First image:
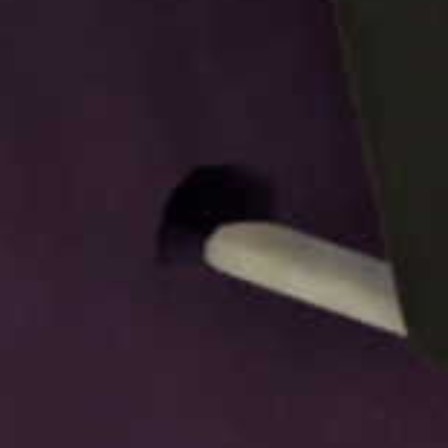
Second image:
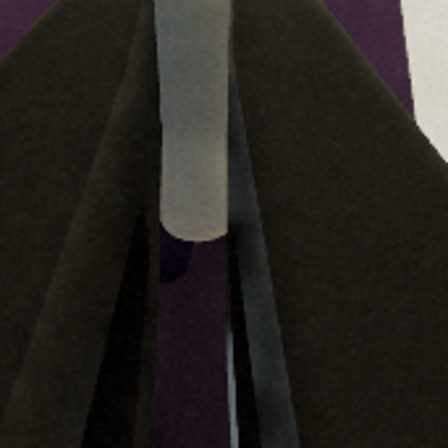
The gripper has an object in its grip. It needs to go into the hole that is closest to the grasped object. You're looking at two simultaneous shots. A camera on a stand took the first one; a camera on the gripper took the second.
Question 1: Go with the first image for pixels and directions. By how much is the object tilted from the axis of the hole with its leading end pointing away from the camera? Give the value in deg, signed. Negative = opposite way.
-9

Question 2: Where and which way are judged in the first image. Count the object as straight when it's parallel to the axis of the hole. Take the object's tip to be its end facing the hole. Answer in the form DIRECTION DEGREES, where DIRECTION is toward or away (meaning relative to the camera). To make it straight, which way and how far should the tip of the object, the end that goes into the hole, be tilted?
away 9

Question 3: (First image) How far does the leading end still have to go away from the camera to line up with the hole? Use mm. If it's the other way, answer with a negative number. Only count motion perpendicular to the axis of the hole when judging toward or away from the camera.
4.3

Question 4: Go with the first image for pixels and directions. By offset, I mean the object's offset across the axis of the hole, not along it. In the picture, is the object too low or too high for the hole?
It's too low in the picture.

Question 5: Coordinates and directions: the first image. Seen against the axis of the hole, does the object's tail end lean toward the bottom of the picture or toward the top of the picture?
Down

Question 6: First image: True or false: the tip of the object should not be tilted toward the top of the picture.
True
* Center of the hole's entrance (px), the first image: (219, 212)
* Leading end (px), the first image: (217, 232)
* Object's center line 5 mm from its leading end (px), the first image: (294, 259)
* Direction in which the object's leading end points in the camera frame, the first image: [-0.82, -0.29, 0.50]
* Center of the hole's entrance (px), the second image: (141, 253)
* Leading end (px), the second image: (197, 239)
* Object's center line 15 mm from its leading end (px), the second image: (194, 122)
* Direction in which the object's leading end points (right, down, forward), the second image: [0.04, 0.62, 0.78]
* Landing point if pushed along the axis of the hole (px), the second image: (192, 259)
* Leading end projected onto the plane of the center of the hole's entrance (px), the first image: (164, 216)

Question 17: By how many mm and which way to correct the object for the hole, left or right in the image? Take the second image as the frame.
4.4 mm left

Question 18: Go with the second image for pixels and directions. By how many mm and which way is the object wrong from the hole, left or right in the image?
4.4 mm right
